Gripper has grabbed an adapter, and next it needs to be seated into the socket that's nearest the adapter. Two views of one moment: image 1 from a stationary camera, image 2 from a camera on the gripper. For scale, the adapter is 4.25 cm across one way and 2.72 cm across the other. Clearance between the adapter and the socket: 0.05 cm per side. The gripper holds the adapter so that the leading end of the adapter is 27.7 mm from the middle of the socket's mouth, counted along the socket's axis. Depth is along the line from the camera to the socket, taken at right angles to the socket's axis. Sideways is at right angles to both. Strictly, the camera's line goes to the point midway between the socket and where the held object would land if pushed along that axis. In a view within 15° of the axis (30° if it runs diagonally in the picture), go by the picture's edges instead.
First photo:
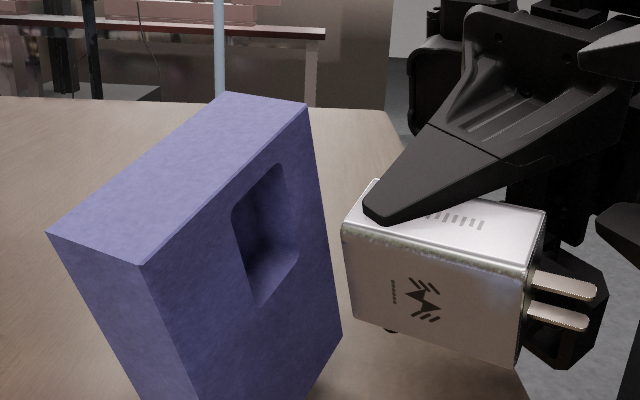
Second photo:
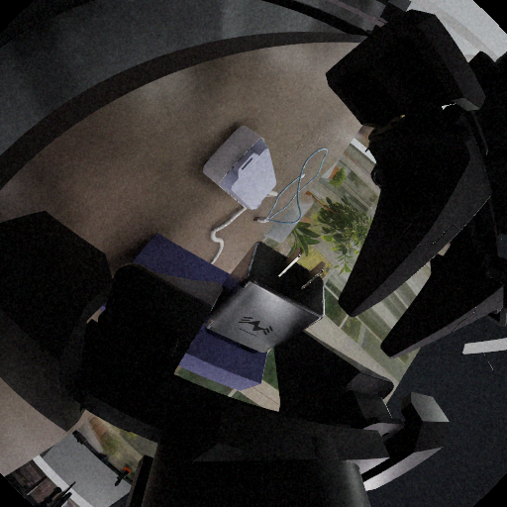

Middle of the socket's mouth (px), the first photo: [268, 237]
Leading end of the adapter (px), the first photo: [363, 249]
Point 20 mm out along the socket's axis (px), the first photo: [322, 252]
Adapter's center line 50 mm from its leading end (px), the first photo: [523, 291]
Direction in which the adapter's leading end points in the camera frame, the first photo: [-0.87, -0.20, 0.45]
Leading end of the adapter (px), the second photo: [240, 322]
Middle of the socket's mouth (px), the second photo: [235, 327]
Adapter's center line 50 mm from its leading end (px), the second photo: [288, 280]
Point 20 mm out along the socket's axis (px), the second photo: [247, 316]
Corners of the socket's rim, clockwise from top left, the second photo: [215, 300], [263, 324], [256, 355], [203, 330]
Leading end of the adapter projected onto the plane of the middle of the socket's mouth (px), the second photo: [222, 337]
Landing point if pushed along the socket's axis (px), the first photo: [291, 228]

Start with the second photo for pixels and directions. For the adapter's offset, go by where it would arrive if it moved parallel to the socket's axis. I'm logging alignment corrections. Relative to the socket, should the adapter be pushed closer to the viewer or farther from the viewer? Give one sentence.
It should be pushed farther from the viewer.

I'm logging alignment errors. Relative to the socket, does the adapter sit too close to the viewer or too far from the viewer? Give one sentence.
It sits too close to the viewer.

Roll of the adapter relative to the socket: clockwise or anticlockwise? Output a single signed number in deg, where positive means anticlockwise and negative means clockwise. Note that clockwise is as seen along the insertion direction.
0.7

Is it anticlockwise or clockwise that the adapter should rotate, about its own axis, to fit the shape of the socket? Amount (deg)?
Clockwise, 0.7°
